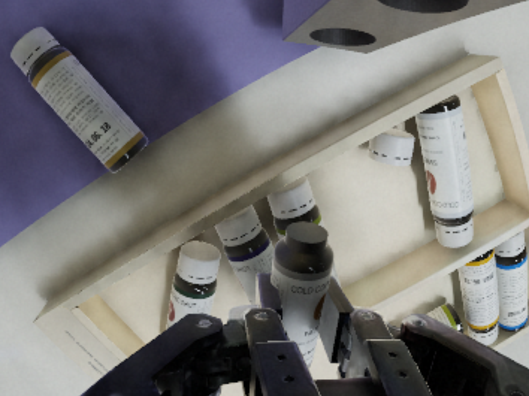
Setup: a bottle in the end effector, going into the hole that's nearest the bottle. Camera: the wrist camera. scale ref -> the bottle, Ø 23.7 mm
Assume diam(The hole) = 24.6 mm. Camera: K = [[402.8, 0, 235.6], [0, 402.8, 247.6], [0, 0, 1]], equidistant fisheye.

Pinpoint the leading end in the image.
(307, 231)

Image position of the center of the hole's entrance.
(342, 37)

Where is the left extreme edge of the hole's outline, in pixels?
(309, 35)

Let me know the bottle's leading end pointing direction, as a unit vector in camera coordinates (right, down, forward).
[0.03, -0.85, -0.53]

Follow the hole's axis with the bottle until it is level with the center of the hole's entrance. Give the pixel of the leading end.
(319, 34)

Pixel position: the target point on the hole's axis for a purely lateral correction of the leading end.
(329, 233)

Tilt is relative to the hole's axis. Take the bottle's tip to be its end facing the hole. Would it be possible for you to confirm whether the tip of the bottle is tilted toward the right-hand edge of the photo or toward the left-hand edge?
It is tilted toward the right-hand edge.

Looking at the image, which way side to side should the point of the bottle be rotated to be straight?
Left

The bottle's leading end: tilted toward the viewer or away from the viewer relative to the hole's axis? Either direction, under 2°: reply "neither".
Toward

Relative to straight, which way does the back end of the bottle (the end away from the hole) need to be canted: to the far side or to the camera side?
Camera side
